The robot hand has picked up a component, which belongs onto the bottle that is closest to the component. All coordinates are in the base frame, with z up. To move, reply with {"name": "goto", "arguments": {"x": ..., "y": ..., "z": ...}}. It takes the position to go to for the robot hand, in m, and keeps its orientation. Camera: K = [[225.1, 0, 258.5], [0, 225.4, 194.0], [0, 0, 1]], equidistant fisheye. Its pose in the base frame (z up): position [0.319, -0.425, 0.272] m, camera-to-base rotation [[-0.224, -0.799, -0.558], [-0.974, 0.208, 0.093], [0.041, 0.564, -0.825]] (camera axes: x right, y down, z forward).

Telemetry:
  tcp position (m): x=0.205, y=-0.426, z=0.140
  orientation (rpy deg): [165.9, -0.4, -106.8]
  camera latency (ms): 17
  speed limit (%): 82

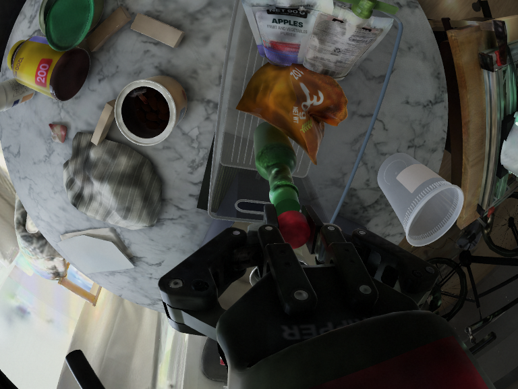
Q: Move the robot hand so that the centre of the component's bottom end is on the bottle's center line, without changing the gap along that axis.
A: {"name": "goto", "arguments": {"x": 0.200, "y": -0.427, "z": 0.140}}
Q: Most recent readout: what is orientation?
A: [165.9, -0.4, -106.8]
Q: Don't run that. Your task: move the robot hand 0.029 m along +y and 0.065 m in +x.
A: {"name": "goto", "arguments": {"x": 0.270, "y": -0.397, "z": 0.140}}
